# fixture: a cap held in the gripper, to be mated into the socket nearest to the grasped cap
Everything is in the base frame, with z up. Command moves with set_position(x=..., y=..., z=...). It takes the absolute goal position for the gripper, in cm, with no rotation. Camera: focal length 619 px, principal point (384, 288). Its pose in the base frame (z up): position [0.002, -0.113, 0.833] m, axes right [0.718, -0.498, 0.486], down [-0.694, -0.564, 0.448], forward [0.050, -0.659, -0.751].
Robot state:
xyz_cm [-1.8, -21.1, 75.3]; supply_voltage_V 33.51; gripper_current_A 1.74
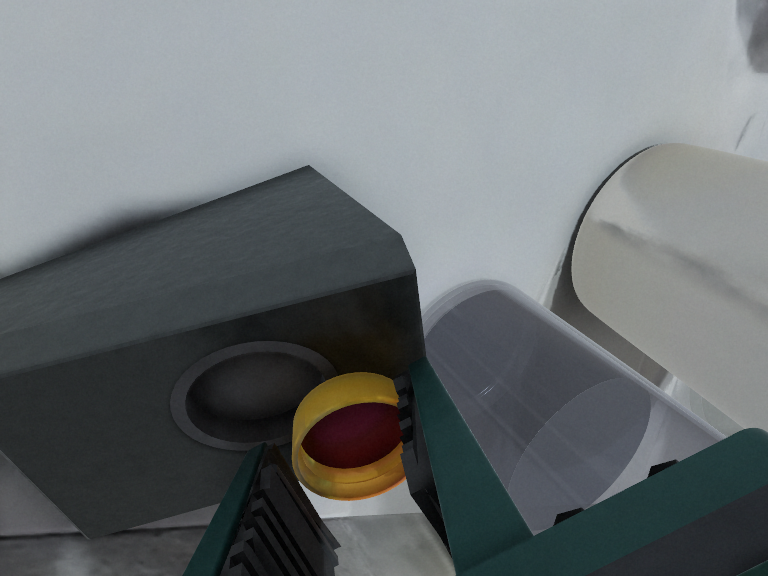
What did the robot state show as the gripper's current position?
[-1.8, -21.1, 75.3]
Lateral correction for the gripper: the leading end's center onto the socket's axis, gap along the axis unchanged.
set_position(x=-3.0, y=-19.6, z=74.9)
